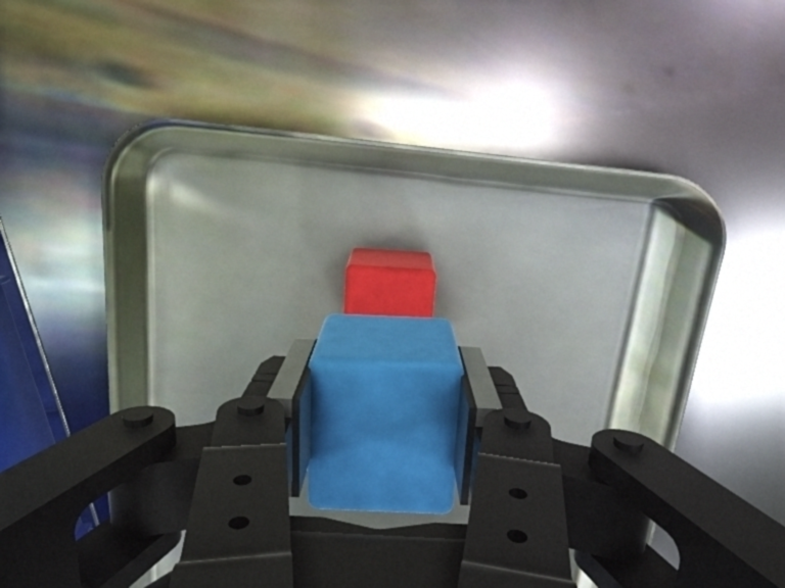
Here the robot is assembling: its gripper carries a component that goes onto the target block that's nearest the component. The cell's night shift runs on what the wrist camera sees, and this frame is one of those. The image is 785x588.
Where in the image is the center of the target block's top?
(388, 317)
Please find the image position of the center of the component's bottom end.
(386, 378)
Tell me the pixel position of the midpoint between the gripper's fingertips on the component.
(385, 388)
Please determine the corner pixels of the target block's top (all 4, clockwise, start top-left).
(346, 266), (436, 272), (427, 364), (342, 359)
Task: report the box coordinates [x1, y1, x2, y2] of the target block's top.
[342, 266, 436, 364]
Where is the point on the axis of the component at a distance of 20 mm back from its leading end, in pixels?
(384, 411)
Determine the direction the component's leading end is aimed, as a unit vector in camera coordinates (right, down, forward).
[0.01, -0.28, 0.96]
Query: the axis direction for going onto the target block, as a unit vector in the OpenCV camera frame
[0.01, -0.28, 0.96]
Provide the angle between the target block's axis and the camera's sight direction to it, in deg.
19°
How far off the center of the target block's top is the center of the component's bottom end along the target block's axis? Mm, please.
75.4 mm
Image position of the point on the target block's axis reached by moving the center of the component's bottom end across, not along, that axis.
(384, 402)
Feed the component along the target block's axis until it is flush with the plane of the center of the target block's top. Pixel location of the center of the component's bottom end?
(389, 299)
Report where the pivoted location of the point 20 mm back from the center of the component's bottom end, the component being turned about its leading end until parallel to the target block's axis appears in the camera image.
(384, 412)
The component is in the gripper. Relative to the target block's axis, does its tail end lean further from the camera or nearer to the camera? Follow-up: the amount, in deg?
0°
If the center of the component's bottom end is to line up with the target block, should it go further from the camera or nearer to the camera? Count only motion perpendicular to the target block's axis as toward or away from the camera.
further
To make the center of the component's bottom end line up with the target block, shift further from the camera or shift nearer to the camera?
further
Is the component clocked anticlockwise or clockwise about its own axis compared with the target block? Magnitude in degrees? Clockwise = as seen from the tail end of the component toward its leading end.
anticlockwise, 2°
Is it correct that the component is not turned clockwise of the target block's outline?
Yes
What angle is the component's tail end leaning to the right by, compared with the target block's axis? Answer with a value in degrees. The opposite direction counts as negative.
0
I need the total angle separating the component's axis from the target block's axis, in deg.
0°
